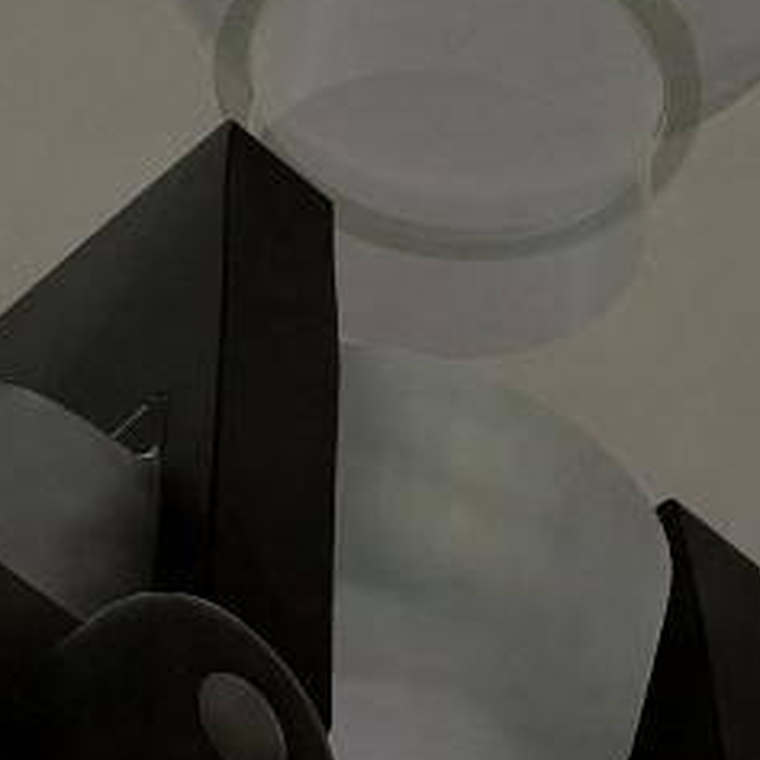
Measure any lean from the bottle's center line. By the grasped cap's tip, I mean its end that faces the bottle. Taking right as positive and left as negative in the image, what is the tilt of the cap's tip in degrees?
7°
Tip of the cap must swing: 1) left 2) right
1
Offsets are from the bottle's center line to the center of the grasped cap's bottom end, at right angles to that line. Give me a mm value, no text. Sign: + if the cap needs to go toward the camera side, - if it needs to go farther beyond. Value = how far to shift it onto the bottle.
4.2
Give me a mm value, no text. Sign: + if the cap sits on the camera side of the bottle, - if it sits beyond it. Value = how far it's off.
-4.2
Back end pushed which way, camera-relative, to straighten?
Toward the camera.
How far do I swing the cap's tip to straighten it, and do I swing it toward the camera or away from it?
2°, away from the camera
